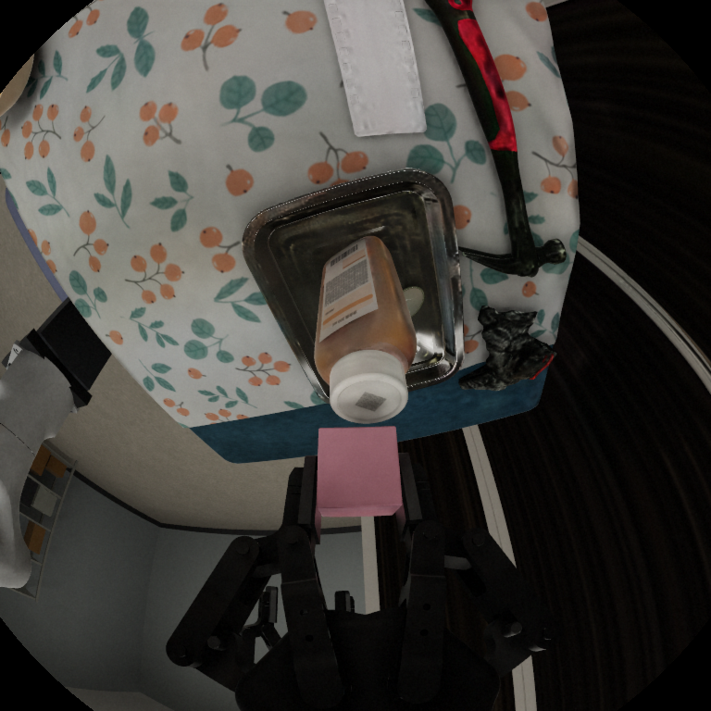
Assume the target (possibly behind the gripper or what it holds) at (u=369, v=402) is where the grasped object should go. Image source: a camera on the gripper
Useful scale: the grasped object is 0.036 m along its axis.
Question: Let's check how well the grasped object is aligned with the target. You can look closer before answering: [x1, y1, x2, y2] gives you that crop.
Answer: [280, 340, 480, 540]
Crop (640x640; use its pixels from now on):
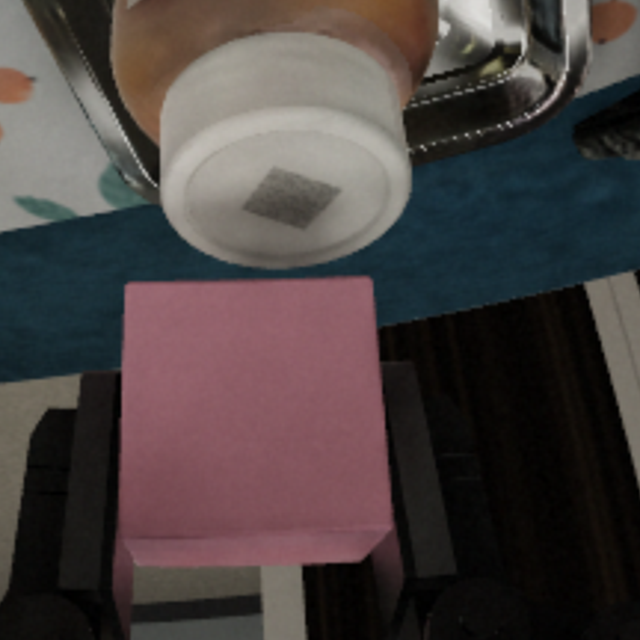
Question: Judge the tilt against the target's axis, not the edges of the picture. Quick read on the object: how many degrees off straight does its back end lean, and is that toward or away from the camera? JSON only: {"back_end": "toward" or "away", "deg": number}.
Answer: {"back_end": "away", "deg": 10}
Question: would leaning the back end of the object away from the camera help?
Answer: no
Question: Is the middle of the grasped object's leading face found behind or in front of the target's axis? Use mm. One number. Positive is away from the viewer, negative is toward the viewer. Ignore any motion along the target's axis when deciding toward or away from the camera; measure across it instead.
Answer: 6.2
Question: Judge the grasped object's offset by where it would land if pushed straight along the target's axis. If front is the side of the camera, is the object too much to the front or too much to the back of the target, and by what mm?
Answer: Too much to the back, 6.2 mm.
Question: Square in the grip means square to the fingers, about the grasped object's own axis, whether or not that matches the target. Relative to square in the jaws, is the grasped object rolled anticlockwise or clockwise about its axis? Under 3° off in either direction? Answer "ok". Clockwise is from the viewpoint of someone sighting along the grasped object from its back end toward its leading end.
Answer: ok
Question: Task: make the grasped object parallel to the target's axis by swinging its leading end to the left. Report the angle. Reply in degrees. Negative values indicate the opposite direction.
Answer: 1
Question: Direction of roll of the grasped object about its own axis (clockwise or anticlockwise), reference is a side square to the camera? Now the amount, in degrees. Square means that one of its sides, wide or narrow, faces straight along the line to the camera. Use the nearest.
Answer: 1° clockwise
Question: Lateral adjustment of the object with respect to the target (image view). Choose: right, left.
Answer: Right
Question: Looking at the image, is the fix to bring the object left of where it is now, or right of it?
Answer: The fix is to bring it right.
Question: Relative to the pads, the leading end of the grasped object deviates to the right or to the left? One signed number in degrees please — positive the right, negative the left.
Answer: 0
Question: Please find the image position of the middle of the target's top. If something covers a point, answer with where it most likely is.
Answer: (287, 200)
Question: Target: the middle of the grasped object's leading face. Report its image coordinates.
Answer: (245, 320)
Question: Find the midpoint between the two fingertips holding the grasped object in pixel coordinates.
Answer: (249, 435)
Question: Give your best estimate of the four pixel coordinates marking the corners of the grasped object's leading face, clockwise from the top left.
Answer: (120, 278), (372, 273), (348, 352), (140, 356)
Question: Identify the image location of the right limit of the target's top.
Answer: (413, 191)
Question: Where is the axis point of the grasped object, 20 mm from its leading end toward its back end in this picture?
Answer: (249, 445)
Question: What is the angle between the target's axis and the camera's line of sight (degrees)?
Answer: 52
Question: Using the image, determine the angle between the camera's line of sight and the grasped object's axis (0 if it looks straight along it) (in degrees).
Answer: 69
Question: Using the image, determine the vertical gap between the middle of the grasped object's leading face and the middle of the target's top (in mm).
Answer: 18.2
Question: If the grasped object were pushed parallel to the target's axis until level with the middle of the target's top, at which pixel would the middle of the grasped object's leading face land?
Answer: (241, 226)
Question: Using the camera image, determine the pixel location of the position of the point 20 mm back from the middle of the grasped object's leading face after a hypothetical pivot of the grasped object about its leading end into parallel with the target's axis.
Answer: (250, 437)
